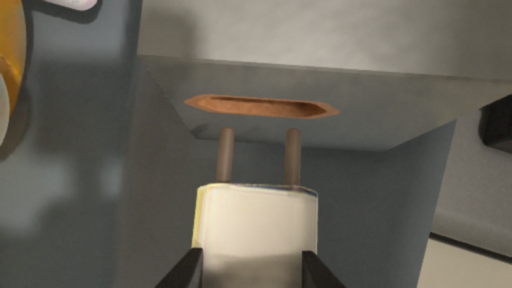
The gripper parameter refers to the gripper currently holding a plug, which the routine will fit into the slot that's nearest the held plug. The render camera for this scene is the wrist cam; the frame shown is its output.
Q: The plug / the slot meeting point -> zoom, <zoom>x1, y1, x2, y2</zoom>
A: <zoom>110, 8, 390, 288</zoom>
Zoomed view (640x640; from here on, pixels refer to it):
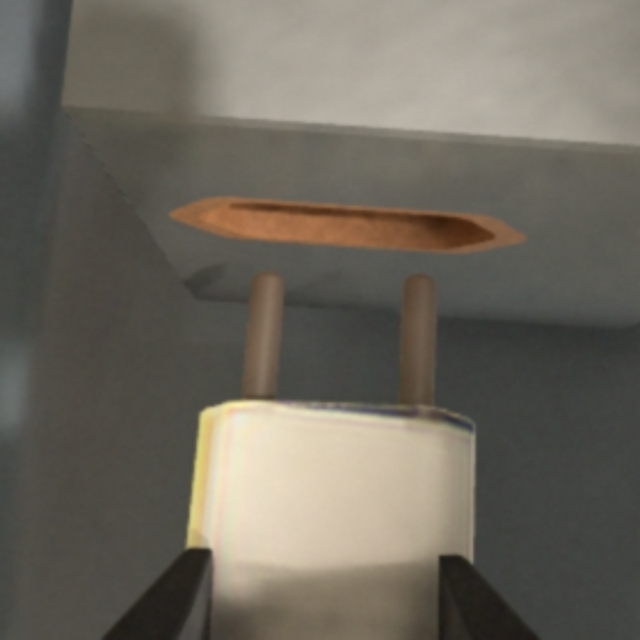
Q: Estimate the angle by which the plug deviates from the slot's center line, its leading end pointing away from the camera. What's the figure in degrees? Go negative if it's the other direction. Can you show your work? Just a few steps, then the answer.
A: If it were straight, the plug would be seen about 79° from end-on
It's seen about 69° from end-on
Its rear end leans 79 - 69 = 10° nearer to the camera, so its leading end points further from the camera
Answer: 10
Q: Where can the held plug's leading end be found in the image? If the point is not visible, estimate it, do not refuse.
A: (343,274)
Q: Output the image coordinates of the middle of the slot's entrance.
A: (347,227)
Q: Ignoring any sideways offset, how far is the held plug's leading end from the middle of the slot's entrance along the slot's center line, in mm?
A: 6.0 mm
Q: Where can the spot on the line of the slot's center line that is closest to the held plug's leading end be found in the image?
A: (345,272)
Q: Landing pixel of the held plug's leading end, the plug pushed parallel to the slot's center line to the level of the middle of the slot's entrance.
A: (346,230)
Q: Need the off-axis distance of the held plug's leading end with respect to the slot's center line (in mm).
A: 1.5
